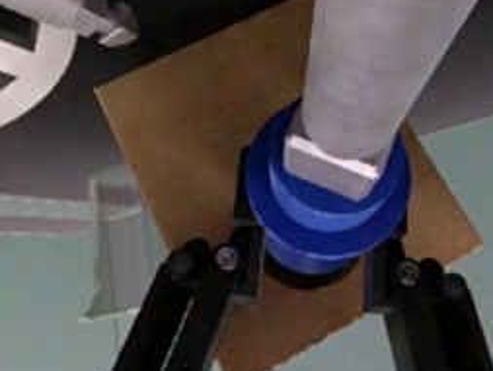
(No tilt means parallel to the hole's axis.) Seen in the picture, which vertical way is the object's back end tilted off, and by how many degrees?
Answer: Up, 3°
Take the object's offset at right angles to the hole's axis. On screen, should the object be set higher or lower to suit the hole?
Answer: lower
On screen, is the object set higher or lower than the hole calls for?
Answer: higher
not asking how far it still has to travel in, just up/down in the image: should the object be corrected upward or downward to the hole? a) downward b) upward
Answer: a
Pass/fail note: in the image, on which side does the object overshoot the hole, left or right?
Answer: Right
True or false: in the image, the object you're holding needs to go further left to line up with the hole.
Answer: True
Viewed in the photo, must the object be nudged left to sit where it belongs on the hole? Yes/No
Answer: Yes
